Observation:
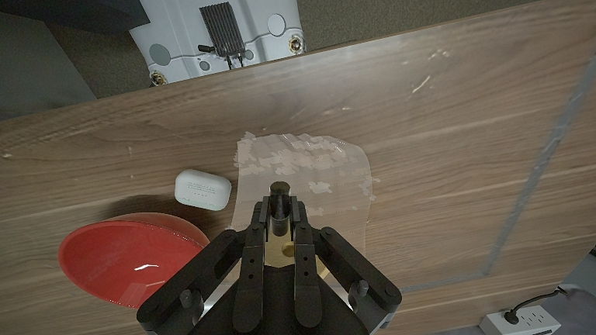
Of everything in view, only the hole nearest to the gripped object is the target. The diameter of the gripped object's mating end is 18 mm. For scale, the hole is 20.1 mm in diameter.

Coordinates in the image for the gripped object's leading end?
[279, 229]

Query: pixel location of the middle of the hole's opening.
[290, 249]

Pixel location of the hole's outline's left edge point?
[281, 249]

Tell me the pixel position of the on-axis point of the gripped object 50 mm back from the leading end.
[280, 196]

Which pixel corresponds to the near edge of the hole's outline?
[289, 257]

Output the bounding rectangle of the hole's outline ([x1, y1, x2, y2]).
[281, 242, 298, 257]

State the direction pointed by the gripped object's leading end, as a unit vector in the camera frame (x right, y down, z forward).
[-0.06, 0.80, 0.59]

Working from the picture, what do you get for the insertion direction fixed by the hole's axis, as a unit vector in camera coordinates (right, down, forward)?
[-0.07, 0.89, 0.46]

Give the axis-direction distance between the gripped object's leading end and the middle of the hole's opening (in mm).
31.8 mm

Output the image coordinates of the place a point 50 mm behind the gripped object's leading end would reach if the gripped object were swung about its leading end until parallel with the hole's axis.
[281, 191]

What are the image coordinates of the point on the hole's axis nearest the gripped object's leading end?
[291, 229]

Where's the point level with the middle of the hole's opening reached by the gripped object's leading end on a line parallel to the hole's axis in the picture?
[279, 249]

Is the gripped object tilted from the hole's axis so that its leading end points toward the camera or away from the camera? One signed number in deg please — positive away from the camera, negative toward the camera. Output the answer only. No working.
9

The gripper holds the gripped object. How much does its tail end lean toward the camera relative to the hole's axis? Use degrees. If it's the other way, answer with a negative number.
9

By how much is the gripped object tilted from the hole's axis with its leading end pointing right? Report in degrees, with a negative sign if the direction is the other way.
1

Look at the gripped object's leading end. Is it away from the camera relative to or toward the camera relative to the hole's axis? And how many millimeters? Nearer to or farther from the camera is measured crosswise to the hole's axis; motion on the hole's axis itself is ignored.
Toward, 0.5 mm
